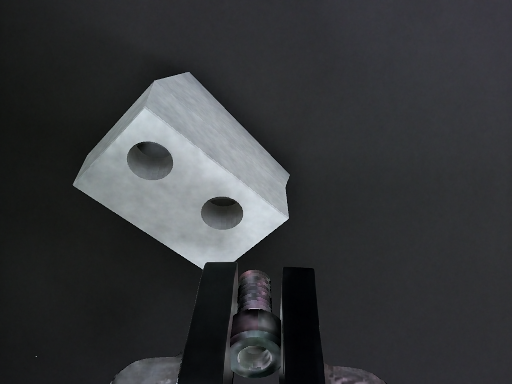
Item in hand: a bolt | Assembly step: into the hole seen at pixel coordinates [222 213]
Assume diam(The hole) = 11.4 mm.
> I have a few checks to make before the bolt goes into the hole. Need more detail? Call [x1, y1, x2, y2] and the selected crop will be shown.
[100, 114, 370, 384]
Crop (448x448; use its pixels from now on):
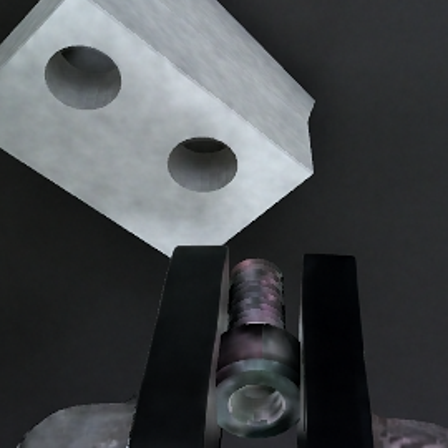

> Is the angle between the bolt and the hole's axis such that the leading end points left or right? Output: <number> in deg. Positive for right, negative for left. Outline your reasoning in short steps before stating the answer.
Leading end at (255, 280)
20 mm back along its center line: (256, 383)
If it were straight, that would be at (258, 398)
The difference has a component of 2.7 px left
At about 8.07 px/mm, that's 2.7 / 8.07 = 0.3 mm
Its tail end leans asin(0.3 / 20) = 1° that way, so its leading end points right
=> 1

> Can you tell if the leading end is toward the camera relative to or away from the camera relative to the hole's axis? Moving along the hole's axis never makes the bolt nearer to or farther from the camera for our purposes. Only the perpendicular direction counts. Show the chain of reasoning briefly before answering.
Leading end at (255, 280), hole at (202, 165)
Gap along the axis ≈ 21.8 mm
Pushed straight in, it lands at (253, 184)
Its miss has a component of 18.2 px away from the camera
Scale that way ≈ 4.72 px/mm
Offset = 18.2 / 4.72 = 3.9 mm
=> away

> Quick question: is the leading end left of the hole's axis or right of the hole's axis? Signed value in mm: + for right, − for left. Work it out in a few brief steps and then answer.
Leading end at (255, 280), hole at (202, 165)
Gap along the axis ≈ 21.8 mm
Pushed straight in, it lands at (253, 184)
Its miss has a component of 51.5 px right
Scale that way ≈ 6.07 px/mm
Offset = 51.5 / 6.07 = 8.5 mm
=> 8.5

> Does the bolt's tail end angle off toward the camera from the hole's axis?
yes

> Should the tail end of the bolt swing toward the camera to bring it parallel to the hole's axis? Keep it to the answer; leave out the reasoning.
no
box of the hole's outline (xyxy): [167, 136, 237, 192]
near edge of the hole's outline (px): (202, 136)
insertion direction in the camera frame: [-0.02, -0.58, 0.81]
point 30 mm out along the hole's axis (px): (194, 304)
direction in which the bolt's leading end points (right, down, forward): [-0.01, -0.46, 0.89]
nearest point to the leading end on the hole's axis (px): (196, 260)
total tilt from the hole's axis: 8 degrees
